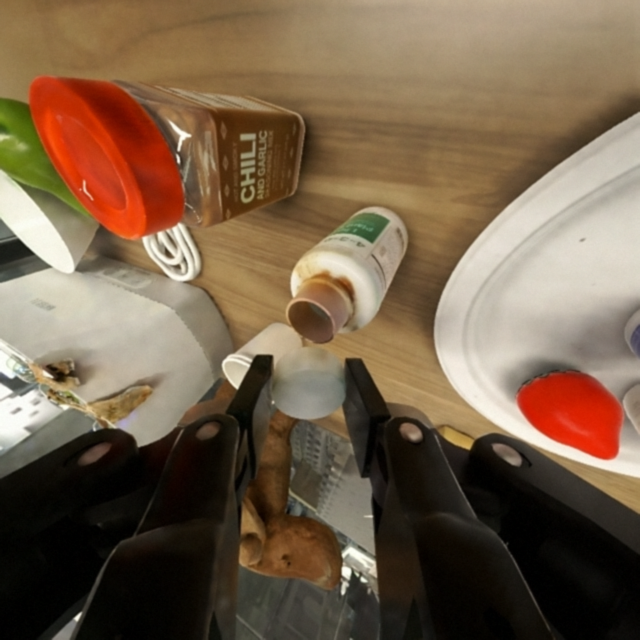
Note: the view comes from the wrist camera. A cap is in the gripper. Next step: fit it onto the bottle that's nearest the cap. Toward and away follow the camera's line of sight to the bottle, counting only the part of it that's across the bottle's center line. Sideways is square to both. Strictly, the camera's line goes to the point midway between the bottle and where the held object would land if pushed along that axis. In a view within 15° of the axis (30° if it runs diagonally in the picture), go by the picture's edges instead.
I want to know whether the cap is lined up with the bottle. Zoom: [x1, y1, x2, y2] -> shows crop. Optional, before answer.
[220, 250, 410, 440]
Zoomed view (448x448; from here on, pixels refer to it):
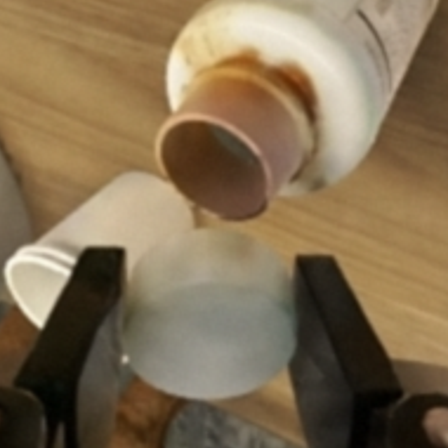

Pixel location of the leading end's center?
(210, 289)

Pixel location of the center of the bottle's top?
(212, 171)

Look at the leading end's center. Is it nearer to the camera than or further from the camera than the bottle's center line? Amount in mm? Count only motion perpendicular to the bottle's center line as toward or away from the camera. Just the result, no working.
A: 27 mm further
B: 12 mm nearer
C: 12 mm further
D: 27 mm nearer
C

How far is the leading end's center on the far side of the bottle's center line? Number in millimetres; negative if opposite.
12

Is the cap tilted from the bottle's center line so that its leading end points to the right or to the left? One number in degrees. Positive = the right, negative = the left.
-22

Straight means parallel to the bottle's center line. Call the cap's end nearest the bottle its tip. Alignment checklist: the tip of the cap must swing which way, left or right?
right

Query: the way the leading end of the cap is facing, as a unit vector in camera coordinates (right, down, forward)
[-0.04, -0.54, 0.84]

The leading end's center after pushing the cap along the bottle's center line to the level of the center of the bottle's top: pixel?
(239, 242)

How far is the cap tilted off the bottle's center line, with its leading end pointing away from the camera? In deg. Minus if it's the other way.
19

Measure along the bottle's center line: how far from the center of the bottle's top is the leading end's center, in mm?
11 mm
